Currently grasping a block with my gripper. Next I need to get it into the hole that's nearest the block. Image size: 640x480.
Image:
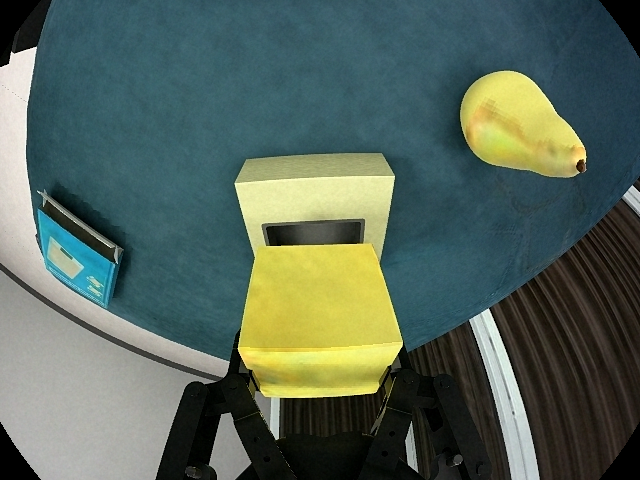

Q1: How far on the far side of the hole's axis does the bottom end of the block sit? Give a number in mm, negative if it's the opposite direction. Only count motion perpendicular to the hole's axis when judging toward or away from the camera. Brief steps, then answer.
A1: Leading end at (316, 282), hole at (315, 257)
Gap along the axis ≈ 38.6 mm
Pushed straight in, it lands at (315, 243)
Its miss has a component of 13.6 px nearer to the camera
Scale that way ≈ 0.86 px/mm
Offset = 13.6 / 0.86 = 15.8 mm
Answer: -15.8
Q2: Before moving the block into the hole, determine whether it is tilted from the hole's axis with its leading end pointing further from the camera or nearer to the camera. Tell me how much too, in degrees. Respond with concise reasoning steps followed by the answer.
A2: If it were straight, the block would be seen about 52° from end-on
It's seen about 48° from end-on
Its back end leans 52 - 48 = 4° nearer to the camera, so its leading end points further from the camera
Answer: 4 deg further
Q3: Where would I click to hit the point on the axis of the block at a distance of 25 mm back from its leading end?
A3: (317, 311)
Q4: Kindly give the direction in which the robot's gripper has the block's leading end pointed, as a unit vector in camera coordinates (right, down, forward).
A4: [-0.04, -0.62, 0.78]
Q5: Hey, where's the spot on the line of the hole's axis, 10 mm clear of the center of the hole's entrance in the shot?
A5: (315, 266)
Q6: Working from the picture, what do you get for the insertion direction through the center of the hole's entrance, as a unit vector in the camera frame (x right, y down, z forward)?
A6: [-0.03, -0.68, 0.73]
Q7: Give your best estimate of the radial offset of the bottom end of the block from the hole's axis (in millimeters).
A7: 15.8
